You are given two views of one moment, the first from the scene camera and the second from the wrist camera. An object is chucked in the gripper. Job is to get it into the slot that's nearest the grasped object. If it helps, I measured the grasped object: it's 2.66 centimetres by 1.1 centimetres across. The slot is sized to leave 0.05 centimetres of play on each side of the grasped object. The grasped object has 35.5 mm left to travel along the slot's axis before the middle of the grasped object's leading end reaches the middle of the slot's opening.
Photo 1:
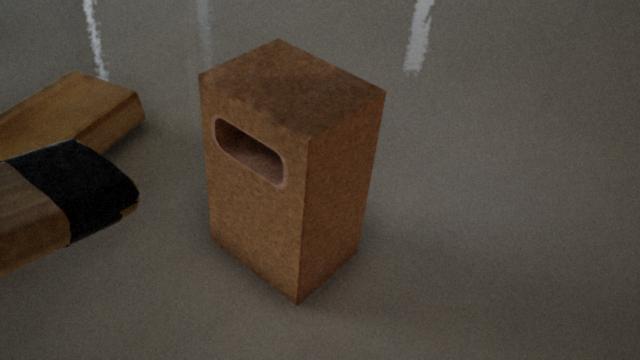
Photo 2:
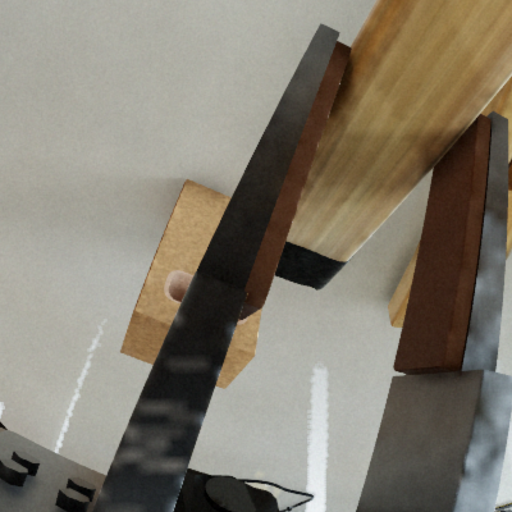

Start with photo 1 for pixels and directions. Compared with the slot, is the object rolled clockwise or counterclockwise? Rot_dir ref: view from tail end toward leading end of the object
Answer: Clockwise
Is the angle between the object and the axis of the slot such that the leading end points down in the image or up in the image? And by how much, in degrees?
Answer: 5 degrees down
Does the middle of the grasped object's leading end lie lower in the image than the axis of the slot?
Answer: No
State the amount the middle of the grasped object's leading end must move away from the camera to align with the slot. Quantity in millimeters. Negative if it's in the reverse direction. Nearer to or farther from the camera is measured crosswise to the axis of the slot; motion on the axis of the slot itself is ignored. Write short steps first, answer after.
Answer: Photo 1: leading end at (106, 173), slot at (247, 151)
Photo 2: leading end at (284, 264), slot at (207, 297)
Let g be the gap along the axis, d the offset away from photo 1's camera, and s the offset downward in photo 1
s ≈ -13.0 mm
In photo 1 it looks 32.7 mm out along the axis: 0.84 g + 0.54 d + 0.03 s = 32.7
In photo 2 it looks 14.1 mm across the axis (right is positive): 0.54 d - 0.84 s = 14.1
Solving: g = 35.6 mm, d = 5.9 mm
Answer: -5.9
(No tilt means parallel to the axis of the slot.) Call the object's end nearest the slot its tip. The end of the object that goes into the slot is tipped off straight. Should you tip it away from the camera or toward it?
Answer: toward
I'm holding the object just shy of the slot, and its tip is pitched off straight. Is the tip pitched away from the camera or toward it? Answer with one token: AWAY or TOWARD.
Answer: AWAY
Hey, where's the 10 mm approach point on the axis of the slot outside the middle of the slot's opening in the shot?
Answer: (221, 167)
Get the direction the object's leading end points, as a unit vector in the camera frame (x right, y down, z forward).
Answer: [0.57, -0.35, 0.75]
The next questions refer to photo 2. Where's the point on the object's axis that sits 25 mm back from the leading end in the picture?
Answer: (317, 219)
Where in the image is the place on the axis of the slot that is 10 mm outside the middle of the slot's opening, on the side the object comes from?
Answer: (216, 282)
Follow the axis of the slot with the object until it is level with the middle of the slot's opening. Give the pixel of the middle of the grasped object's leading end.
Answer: (241, 322)
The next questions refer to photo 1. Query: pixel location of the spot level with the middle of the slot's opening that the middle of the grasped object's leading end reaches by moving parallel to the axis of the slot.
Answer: (215, 116)
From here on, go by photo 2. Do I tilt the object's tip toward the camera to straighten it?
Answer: Yes.
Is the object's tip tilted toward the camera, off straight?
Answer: No.
